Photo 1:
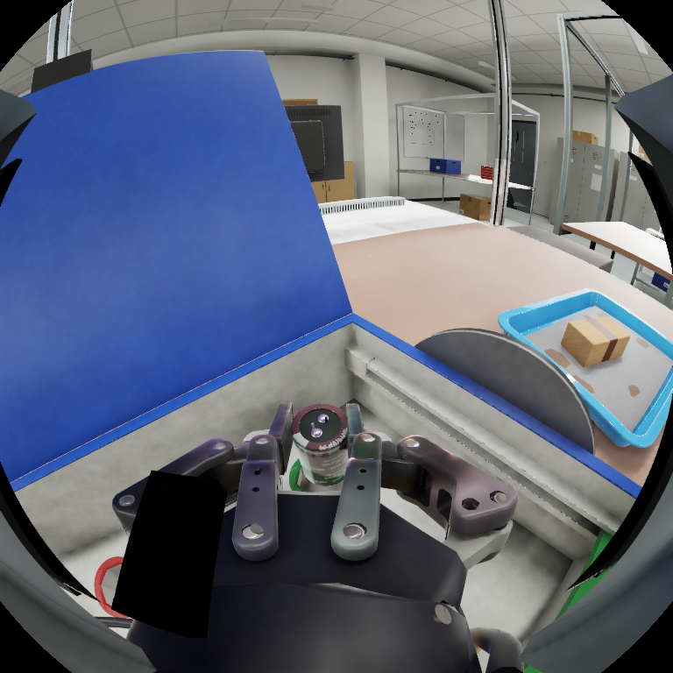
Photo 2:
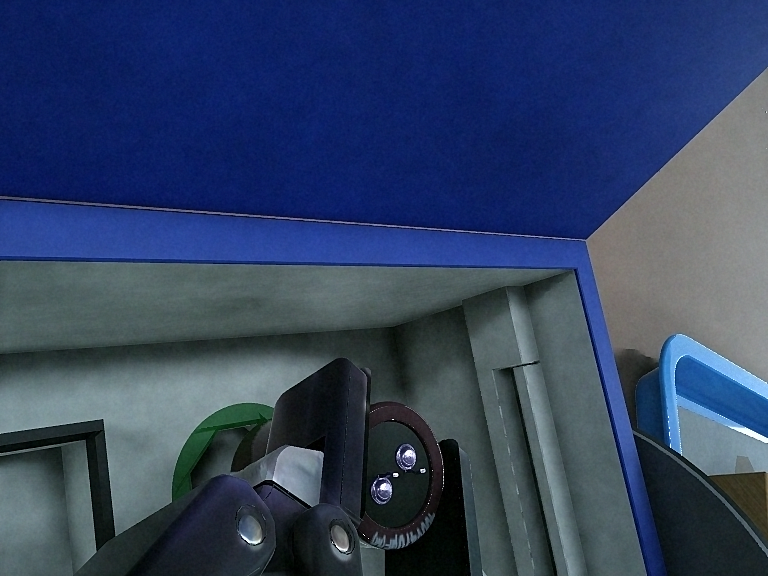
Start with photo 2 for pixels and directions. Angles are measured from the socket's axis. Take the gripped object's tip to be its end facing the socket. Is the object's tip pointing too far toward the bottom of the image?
No
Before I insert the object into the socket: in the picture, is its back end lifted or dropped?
Dropped
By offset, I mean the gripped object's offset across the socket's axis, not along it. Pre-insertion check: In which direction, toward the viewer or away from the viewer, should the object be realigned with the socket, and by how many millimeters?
Toward the viewer, 4.9 mm
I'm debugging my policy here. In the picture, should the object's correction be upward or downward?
Downward
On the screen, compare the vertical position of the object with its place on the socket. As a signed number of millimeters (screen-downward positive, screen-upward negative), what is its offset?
-2.0 mm
